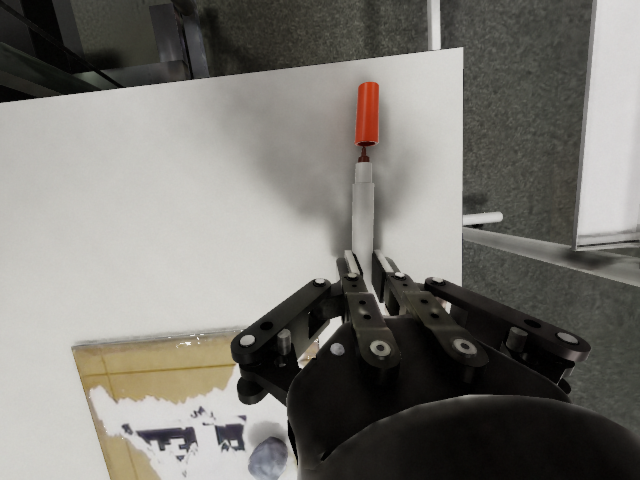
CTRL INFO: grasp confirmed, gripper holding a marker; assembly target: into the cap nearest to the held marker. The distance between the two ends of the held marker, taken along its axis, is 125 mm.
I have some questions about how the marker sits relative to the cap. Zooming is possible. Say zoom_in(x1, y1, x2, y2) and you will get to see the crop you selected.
zoom_in(320, 120, 420, 220)
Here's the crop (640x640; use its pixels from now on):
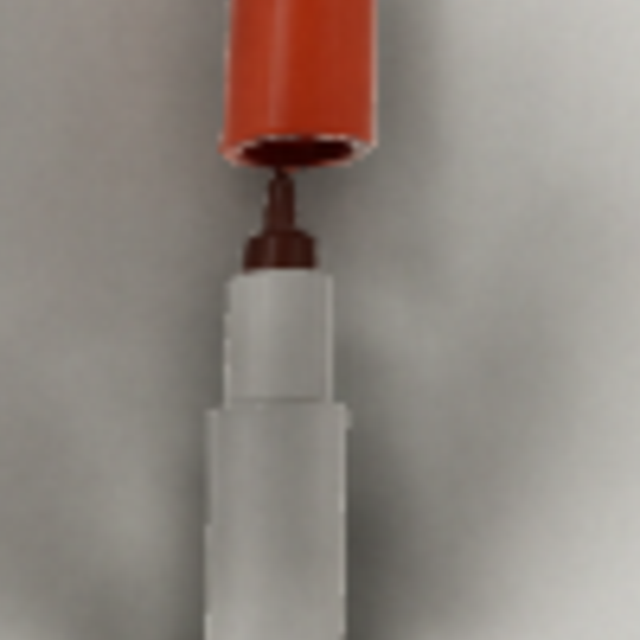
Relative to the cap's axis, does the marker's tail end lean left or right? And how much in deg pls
right, 1°
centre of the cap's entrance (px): (296, 153)
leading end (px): (281, 164)
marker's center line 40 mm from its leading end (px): (275, 535)
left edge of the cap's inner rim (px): (240, 155)
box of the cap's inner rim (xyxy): [240, 138, 353, 166]
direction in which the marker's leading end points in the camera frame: [-0.01, -0.99, -0.12]
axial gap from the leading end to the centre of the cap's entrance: 1 mm
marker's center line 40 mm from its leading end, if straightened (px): (268, 535)
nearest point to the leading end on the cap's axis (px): (296, 164)
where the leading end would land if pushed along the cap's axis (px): (281, 153)
